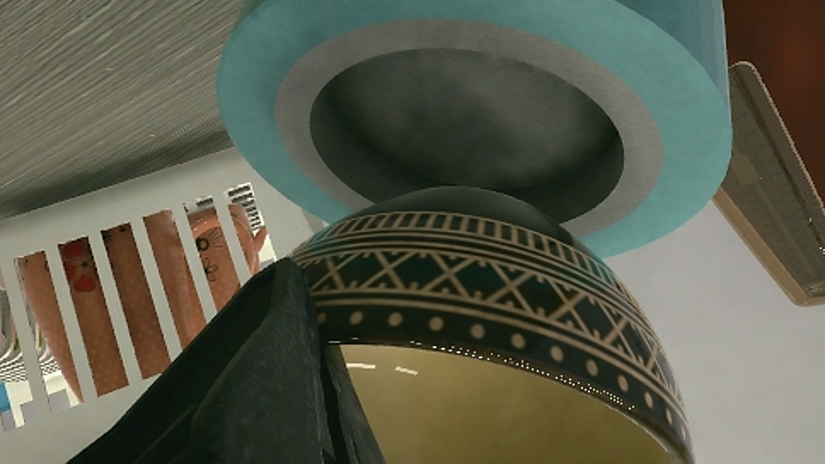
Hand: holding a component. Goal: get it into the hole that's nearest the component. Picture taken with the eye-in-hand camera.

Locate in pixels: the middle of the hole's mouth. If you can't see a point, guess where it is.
[463, 155]

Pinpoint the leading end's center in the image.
[471, 246]

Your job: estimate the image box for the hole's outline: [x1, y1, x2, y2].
[310, 48, 624, 232]

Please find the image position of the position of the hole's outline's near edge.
[476, 50]

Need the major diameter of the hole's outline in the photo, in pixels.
317 px

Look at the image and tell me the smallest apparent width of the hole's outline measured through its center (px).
179 px

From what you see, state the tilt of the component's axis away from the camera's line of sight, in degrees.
55°

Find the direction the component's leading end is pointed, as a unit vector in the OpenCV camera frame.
[0.17, -0.74, 0.65]

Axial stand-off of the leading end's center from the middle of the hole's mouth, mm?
15 mm

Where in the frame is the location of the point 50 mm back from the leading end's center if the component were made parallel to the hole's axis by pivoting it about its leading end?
[445, 429]

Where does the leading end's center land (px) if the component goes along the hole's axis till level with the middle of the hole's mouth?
[478, 201]

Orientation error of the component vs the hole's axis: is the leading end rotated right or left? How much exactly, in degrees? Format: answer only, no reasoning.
Right, 1°

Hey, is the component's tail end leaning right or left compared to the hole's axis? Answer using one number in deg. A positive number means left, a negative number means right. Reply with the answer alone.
1

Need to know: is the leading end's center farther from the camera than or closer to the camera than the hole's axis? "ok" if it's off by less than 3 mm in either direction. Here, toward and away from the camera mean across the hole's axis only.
Farther

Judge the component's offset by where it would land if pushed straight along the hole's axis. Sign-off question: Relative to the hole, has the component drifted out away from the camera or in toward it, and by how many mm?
Out away from the camera, 23 mm

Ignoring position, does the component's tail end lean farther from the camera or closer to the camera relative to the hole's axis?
Closer
